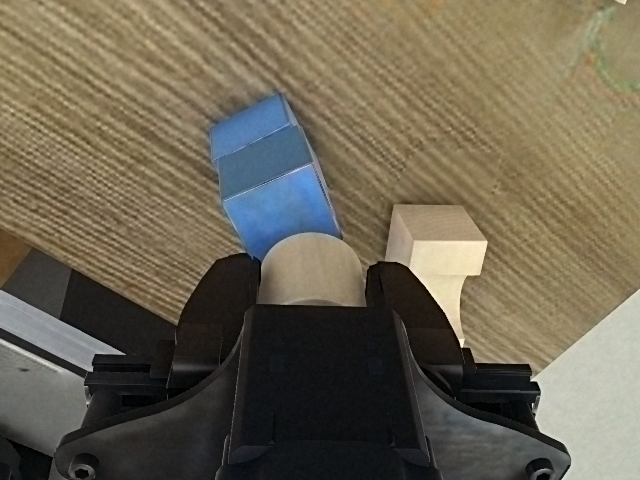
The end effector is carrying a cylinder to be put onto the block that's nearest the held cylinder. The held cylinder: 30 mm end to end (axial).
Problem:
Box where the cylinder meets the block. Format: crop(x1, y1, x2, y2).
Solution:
crop(160, 140, 440, 420)
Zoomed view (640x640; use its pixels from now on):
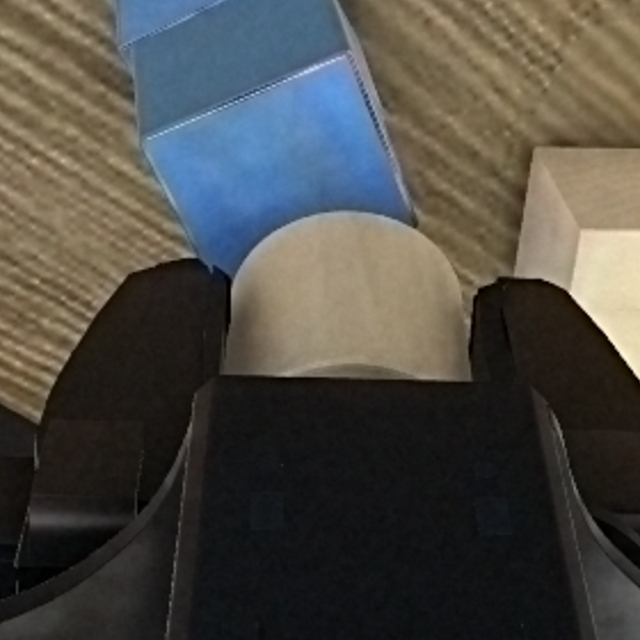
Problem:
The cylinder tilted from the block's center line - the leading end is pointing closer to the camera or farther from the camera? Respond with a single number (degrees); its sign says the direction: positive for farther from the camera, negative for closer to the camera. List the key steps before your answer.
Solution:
Leading end at (345, 307)
10 mm back along its center line: (346, 355)
If it were straight, that would be at (357, 353)
The difference has a component of 0.2 px farther from the camera
At about 6.64 px/mm, that's 0.2 / 6.64 = 0.0 mm
Its tail end leans asin(0.0 / 10) = 0° that way
=> 0
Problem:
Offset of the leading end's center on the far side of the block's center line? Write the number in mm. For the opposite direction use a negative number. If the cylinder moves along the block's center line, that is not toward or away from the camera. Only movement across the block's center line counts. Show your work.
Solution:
Leading end at (345, 307), block at (285, 185)
Gap along the axis ≈ 16.7 mm
Pushed straight on, it lands at (328, 238)
Its miss has a component of 61.6 px farther from the camera
Scale that way ≈ 6.41 px/mm
Offset = 61.6 / 6.41 = 9.6 mm
=> 9.6
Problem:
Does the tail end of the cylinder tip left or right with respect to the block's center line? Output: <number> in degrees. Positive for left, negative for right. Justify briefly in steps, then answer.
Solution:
Leading end at (345, 307)
10 mm back along its center line: (346, 355)
If it were straight, that would be at (357, 353)
The difference has a component of 10.8 px left
At about 8.25 px/mm, that's 10.8 / 8.25 = 1.3 mm
Its tail end leans asin(1.3 / 10) = 7° that way, so its leading end points right
=> 7
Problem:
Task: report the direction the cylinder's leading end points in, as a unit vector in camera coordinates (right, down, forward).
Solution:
[-0.02, -0.55, 0.84]
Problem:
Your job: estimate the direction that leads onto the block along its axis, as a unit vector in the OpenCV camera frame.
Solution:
[-0.15, -0.52, 0.84]
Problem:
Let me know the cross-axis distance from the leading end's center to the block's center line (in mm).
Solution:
10.4
